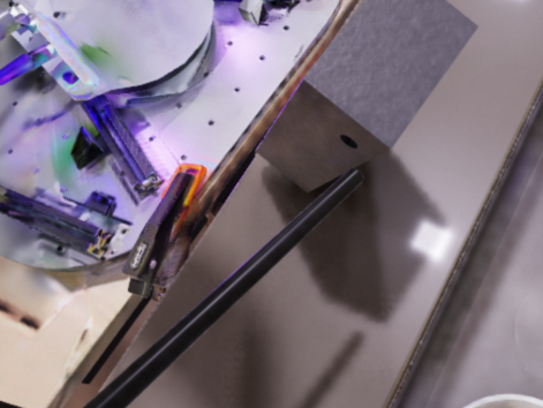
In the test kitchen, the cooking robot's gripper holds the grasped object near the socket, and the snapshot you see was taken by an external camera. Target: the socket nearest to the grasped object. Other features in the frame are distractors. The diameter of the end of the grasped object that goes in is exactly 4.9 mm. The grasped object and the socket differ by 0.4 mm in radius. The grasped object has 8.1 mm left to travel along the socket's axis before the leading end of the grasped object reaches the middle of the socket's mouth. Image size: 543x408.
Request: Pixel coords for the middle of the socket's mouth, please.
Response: (348, 141)
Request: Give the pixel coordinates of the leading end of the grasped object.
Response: (358, 173)
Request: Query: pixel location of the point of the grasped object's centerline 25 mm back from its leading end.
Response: (290, 236)
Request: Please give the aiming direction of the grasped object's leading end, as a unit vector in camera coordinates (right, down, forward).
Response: [0.70, -0.57, 0.43]
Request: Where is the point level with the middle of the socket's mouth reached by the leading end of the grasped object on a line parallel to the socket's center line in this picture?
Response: (375, 149)
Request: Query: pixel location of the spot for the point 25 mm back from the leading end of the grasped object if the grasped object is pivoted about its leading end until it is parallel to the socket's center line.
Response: (300, 252)
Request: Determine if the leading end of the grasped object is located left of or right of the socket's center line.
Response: right
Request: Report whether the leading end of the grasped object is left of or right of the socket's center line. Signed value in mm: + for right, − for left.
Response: 7
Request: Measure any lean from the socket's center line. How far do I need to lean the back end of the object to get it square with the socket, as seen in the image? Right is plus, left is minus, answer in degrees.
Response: 10°
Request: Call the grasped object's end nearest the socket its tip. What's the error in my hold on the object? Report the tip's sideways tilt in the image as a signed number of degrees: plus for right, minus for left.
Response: 10°
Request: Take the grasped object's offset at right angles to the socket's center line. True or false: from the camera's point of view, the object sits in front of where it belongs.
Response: True
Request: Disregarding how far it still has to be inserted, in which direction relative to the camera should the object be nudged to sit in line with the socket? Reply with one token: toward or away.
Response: away
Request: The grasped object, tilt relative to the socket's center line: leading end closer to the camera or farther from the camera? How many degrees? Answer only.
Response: 12° farther
